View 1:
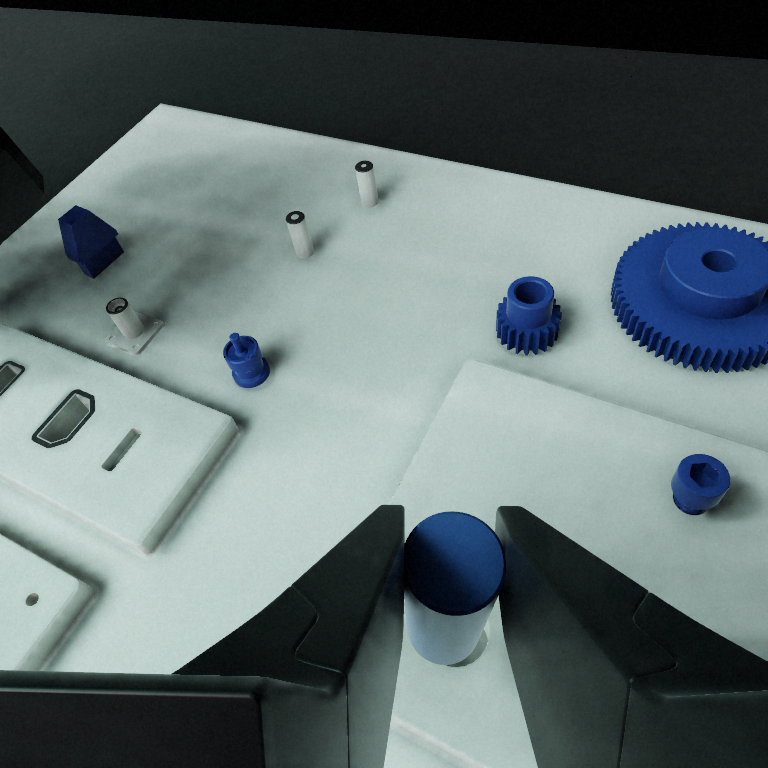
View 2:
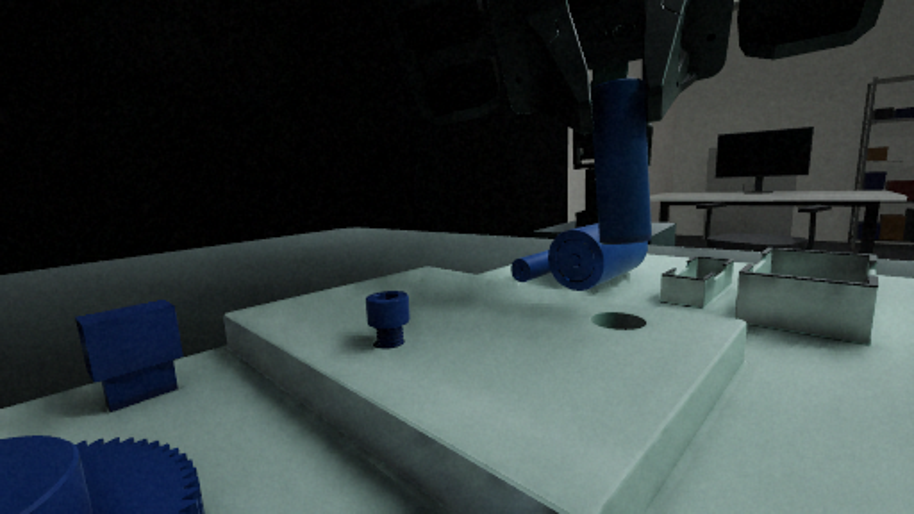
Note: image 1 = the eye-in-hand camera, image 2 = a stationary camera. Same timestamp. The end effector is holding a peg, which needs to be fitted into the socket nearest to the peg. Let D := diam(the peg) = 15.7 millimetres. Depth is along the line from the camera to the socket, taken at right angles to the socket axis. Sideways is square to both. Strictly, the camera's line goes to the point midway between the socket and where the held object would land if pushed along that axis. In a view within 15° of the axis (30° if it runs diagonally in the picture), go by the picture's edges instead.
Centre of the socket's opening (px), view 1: (455, 630)
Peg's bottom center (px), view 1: (443, 625)
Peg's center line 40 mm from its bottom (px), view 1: (451, 576)
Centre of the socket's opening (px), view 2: (617, 320)
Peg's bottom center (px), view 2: (625, 242)
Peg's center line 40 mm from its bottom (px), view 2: (618, 115)
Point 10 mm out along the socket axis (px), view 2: (618, 290)
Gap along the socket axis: 24.7 mm
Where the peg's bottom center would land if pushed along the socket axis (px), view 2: (622, 315)
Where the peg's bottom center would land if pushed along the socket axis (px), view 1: (448, 653)

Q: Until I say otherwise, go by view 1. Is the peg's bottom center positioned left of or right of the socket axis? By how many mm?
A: Left, 2.0 mm

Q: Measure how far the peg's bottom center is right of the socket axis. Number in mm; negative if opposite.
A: -2.0

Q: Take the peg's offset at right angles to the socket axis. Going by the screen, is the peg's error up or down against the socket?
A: The error is down on the screen.

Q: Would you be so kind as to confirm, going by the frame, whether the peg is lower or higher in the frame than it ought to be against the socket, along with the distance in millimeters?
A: Lower, 5.4 mm

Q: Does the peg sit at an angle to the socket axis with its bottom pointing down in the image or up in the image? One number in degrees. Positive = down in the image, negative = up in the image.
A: -4

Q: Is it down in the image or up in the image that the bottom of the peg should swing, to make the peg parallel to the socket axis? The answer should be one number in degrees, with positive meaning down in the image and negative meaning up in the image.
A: 4
